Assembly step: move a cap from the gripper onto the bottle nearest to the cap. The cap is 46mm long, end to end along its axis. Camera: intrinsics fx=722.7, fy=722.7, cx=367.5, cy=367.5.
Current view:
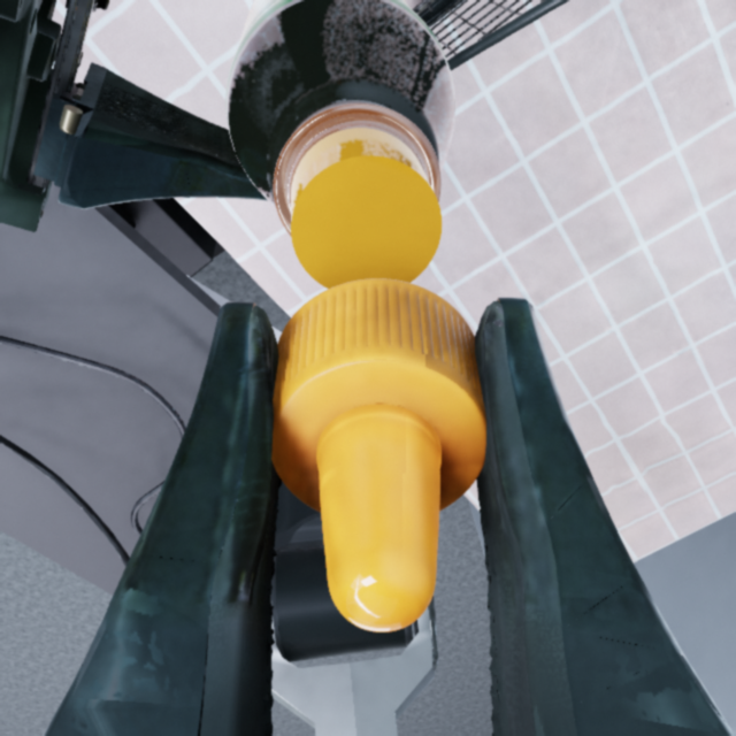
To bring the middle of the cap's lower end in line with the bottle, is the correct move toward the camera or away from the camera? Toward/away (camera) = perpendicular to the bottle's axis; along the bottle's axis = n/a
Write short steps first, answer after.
Leading end at (377,367), bottle at (367,231)
Gap along the axis ≈ 19.4 mm
Pushed straight on, it lands at (366,307)
Its miss has a component of 74.5 px away from the camera
Scale that way ≈ 5.22 px/mm
Offset = 74.5 / 5.22 = 14.3 mm
=> toward
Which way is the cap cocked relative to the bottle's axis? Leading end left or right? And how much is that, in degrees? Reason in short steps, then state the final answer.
Leading end at (377,367)
30 mm back along its center line: (378,506)
If it were straight, that would be at (400,505)
The difference has a component of 21.5 px left
At about 8.21 px/mm, that's 21.5 / 8.21 = 2.6 mm
Its tail end leans asin(2.6 / 30) = 5° that way, so its leading end points right
=> right, 5°
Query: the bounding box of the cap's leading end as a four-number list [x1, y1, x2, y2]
[275, 276, 478, 445]
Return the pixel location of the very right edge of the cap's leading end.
(478,353)
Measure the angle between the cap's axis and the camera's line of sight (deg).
34°
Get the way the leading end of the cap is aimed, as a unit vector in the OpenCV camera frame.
[0.00, -0.56, 0.83]
